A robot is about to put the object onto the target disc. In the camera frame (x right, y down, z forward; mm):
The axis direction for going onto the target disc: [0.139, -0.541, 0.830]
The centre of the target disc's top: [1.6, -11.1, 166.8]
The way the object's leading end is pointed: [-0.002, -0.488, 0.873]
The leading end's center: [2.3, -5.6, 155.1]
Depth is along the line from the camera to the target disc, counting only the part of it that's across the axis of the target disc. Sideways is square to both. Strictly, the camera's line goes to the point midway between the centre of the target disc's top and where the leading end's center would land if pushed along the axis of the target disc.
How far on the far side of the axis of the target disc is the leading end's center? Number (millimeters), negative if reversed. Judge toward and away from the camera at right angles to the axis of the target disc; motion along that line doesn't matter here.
-2.2
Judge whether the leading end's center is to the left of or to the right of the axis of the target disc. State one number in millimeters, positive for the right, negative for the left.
2.1
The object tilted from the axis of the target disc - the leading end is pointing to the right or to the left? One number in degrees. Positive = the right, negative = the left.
-7
